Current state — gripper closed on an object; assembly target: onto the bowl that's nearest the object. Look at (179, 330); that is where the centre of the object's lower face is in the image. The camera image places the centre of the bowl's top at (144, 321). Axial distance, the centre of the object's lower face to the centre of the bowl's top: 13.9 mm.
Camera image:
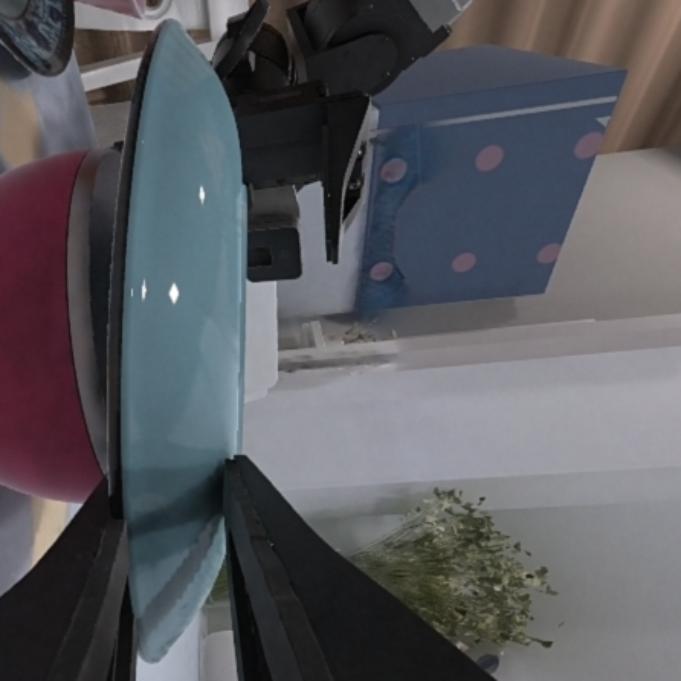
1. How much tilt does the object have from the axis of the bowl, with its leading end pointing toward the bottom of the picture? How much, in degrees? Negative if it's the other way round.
-7
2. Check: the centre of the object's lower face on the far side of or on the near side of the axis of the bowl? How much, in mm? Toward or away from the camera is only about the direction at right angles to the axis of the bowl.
Unclear from this view: somewhere between 18.0 mm to the near side and 5.0 mm to the near side. I'd look again from closer, or from another side.
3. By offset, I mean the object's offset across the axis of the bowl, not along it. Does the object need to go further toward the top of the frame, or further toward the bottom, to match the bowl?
Further toward the top
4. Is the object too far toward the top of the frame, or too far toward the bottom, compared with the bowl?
Too far toward the bottom
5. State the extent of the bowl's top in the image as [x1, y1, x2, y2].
[87, 145, 172, 502]
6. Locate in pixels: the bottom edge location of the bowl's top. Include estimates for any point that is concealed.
(160, 489)
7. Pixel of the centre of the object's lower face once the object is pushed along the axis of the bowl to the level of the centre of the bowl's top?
(140, 334)
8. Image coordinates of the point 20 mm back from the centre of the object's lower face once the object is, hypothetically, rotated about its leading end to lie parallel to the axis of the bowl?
(238, 325)
